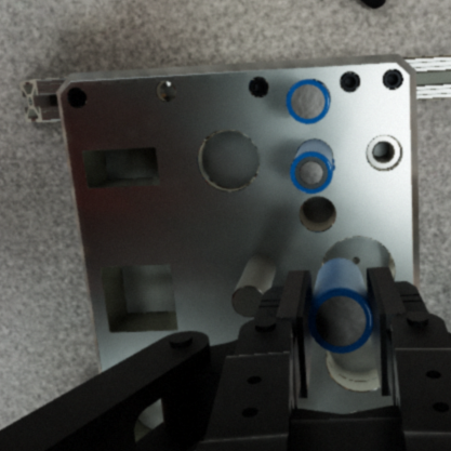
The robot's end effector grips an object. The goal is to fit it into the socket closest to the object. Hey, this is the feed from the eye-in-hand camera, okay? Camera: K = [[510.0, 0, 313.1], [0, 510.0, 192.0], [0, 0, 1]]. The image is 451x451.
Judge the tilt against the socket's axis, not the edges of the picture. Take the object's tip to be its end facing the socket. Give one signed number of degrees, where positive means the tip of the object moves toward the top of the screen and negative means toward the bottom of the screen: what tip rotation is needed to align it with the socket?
11
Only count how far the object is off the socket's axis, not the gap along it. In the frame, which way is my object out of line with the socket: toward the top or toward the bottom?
bottom
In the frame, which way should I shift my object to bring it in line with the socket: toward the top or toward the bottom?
top
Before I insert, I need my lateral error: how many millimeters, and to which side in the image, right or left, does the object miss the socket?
10 mm, right
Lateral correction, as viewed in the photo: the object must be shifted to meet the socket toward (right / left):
Left
